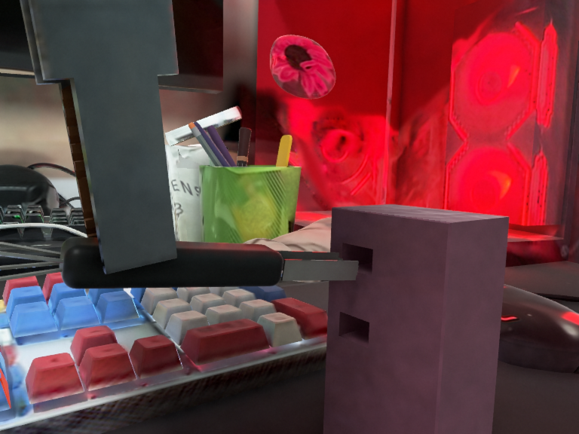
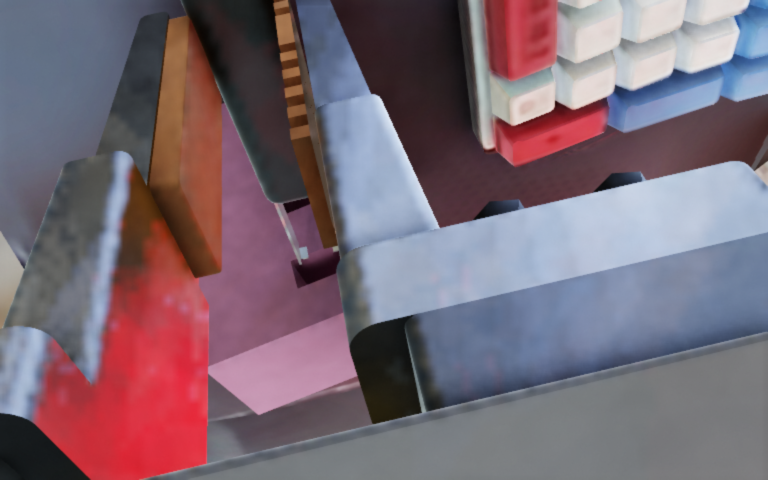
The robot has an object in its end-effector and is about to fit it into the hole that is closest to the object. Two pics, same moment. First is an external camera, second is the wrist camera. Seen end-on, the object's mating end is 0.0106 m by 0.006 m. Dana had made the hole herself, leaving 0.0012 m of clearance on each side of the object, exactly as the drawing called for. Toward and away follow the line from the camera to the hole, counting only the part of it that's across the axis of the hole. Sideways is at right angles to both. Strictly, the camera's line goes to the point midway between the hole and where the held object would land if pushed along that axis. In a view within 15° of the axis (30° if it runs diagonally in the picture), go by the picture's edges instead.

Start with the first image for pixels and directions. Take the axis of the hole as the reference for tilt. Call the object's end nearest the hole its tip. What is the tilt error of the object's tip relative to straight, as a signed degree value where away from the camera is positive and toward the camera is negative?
-6°

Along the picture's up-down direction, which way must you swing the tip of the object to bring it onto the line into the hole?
Upward

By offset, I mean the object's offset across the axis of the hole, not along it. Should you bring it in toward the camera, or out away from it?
In toward the camera

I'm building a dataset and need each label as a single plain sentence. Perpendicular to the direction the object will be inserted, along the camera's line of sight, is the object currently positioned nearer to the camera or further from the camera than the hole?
It is positioned further from the camera.

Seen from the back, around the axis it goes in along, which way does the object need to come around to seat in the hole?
Counterclockwise

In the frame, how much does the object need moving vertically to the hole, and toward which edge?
2 mm, toward the top edge
